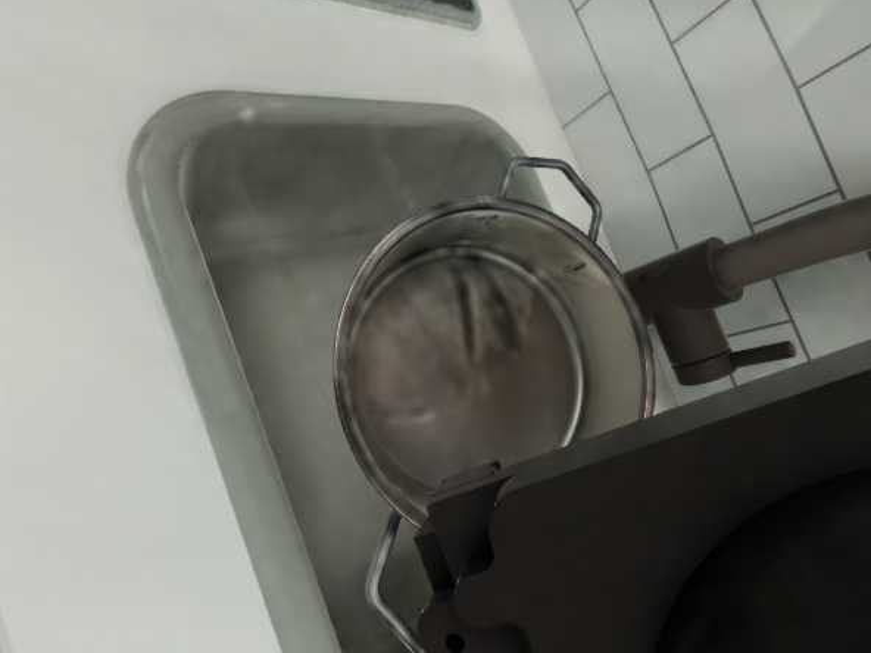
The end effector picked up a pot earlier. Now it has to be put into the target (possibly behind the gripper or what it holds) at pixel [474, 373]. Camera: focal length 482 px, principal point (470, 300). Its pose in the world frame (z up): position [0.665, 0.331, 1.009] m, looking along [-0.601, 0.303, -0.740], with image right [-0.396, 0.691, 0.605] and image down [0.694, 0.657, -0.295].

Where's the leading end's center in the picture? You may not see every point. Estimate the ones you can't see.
(473, 371)
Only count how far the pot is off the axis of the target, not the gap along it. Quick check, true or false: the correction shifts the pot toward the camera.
False
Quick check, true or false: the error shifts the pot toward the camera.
True
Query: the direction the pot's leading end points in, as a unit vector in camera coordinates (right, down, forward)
[-0.38, 0.23, 0.89]
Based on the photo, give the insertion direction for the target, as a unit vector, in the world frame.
[0.00, 0.00, -1.00]
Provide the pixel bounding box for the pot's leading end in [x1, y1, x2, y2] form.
[341, 249, 580, 508]
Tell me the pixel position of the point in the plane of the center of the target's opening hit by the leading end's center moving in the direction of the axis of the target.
(435, 382)
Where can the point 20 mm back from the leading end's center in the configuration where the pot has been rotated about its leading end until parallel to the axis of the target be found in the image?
(513, 358)
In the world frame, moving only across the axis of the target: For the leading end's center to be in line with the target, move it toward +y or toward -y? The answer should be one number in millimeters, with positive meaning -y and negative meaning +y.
-12.9
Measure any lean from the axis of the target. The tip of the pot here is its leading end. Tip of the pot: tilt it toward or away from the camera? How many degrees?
Toward, 15.8°
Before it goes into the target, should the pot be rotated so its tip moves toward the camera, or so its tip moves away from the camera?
It should be rotated so its tip moves toward the camera.
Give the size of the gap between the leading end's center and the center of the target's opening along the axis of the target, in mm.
22.8
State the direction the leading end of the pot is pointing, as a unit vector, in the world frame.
[-0.22, 0.16, -0.96]
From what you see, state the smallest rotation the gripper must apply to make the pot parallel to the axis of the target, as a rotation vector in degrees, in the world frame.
[-9, -13, 0]
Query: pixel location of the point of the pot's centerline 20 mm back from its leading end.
(499, 364)
